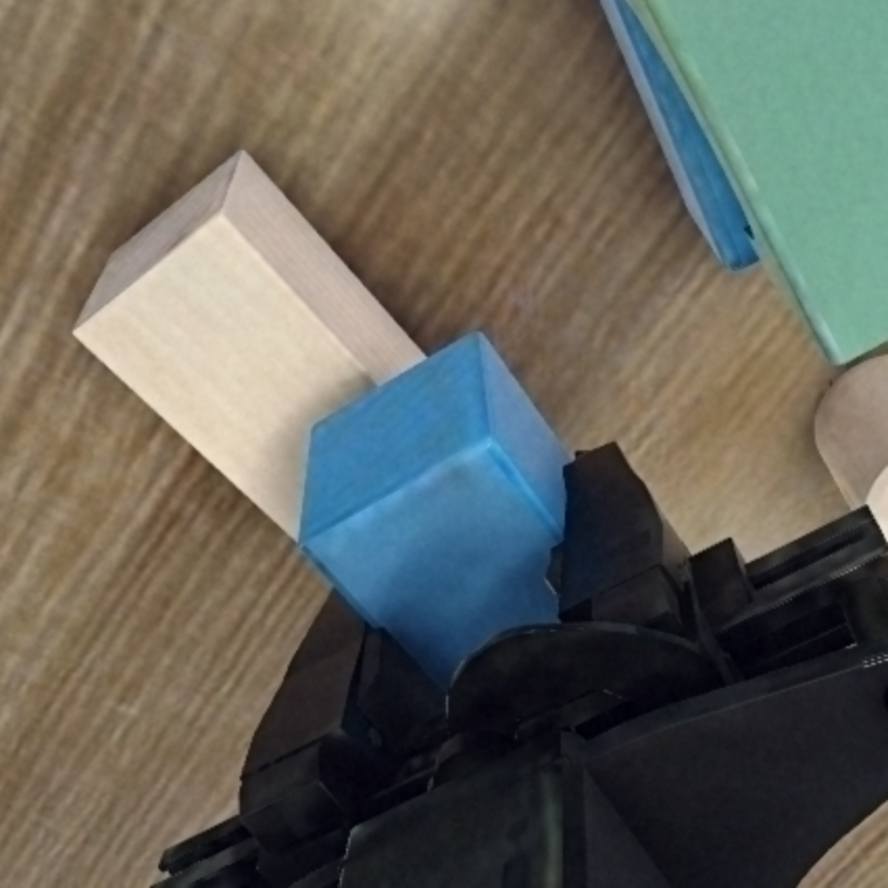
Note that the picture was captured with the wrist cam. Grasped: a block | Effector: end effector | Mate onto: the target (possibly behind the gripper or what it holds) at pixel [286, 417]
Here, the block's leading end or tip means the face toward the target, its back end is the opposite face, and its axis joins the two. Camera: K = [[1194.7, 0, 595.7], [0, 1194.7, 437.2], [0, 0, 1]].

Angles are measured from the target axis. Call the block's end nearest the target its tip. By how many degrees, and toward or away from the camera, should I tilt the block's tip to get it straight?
1.7 degrees, away from the camera.

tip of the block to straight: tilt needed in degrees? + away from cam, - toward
+1.7°

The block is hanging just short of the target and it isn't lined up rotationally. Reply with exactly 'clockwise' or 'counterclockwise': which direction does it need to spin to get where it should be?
counterclockwise

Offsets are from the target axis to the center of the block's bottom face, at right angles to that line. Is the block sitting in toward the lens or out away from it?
out

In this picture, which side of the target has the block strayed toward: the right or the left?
It has strayed toward the right.

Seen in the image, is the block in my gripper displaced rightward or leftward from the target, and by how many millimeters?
Rightward, 33.4 mm
